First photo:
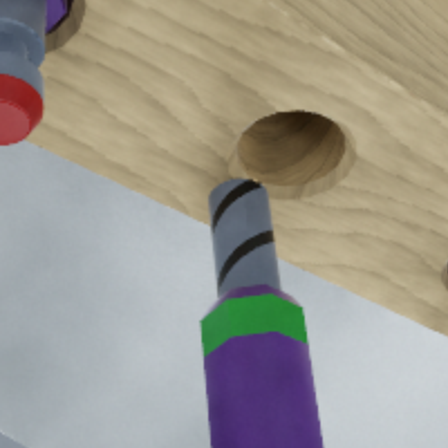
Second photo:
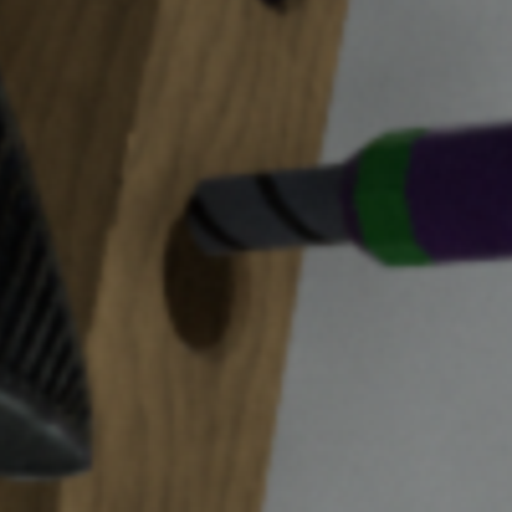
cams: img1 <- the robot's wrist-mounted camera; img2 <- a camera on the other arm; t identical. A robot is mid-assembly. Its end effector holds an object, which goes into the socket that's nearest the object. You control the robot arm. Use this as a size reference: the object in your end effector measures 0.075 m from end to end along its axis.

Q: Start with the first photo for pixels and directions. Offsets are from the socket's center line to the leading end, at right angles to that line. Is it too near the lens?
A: No
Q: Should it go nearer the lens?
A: Yes
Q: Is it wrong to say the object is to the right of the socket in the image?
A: Yes
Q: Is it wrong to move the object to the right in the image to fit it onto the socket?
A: No
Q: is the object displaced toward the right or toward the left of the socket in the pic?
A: toward the left
